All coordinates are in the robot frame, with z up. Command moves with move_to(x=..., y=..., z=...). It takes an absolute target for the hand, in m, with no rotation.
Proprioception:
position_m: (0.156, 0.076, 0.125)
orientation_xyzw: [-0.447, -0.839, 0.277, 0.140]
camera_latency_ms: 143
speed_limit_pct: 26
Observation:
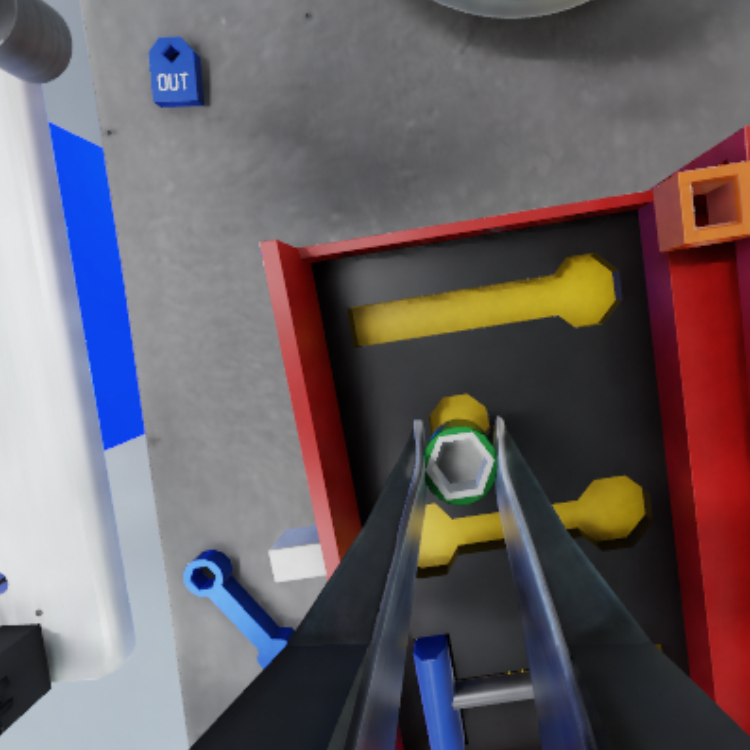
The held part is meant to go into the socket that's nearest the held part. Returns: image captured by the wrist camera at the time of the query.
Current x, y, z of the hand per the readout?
(0.156, 0.076, 0.125)
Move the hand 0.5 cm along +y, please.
move_to(x=0.156, y=0.081, z=0.125)
